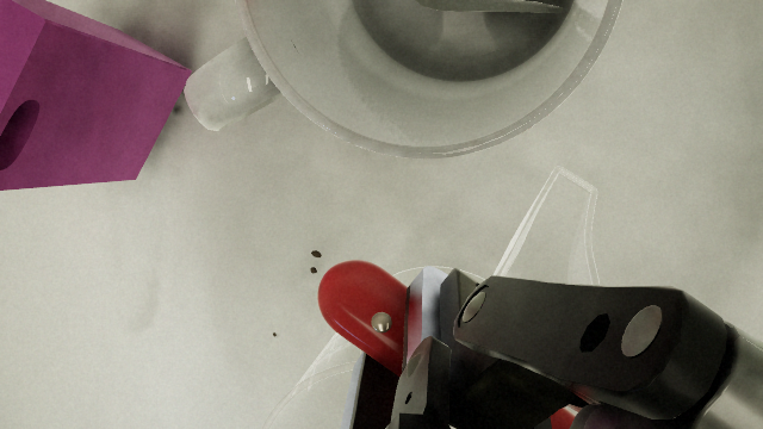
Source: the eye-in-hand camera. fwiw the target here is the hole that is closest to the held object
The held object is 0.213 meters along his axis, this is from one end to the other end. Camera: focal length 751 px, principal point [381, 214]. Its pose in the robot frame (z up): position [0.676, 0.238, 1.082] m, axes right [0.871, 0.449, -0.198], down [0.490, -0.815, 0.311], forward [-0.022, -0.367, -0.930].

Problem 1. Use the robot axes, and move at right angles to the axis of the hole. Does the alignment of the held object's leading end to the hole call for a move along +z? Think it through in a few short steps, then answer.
Move toward the bottom of the picture ≈ 7.1 mm, along [0.00, -0.88, 0.48]
Move to the far side ≈ 2.9 mm, along [0.00, -0.48, -0.88]
z: 7.1 × 0.48 + 2.9 × -0.88 = 0.9 mm
=> Yes

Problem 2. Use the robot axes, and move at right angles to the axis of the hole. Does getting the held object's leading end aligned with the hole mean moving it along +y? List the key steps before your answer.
Move toward the bottom of the picture ≈ 7.1 mm, along [0.00, -0.88, 0.48]
Move to the far side ≈ 2.9 mm, along [0.00, -0.48, -0.88]
y: 7.1 × -0.88 + 2.9 × -0.48 = -7.6 mm
=> No

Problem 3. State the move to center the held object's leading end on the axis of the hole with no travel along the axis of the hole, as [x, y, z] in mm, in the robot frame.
[0.0, -7.6, 0.9]

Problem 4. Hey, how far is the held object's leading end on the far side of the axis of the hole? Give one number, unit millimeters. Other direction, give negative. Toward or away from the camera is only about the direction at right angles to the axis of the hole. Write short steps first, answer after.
Leading end at [324, 274], hole at [15, 135]
Gap along the axis ≈ 79.9 mm
Pushed straight in, it lands at [27, 106]
Its miss has a component of 6.1 px to the near side
Scale that way ≈ 2.11 px/mm
Offset = 6.1 / 2.11 = 2.9 mm
=> -2.9

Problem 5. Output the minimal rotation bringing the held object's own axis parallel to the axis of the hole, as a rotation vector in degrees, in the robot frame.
[0, 5, 5]

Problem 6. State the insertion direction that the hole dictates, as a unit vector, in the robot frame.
[-1.00, 0.00, 0.00]

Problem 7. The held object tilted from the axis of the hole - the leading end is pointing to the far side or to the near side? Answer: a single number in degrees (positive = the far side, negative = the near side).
+2

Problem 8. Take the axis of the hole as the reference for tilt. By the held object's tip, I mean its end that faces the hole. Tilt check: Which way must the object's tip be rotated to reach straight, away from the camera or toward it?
The tip must be rotated 2° toward the camera.
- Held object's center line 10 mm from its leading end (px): [359, 300]
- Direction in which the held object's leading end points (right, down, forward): [-0.81, -0.58, 0.08]
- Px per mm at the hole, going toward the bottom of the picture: 4.3
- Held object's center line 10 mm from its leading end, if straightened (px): [362, 295]
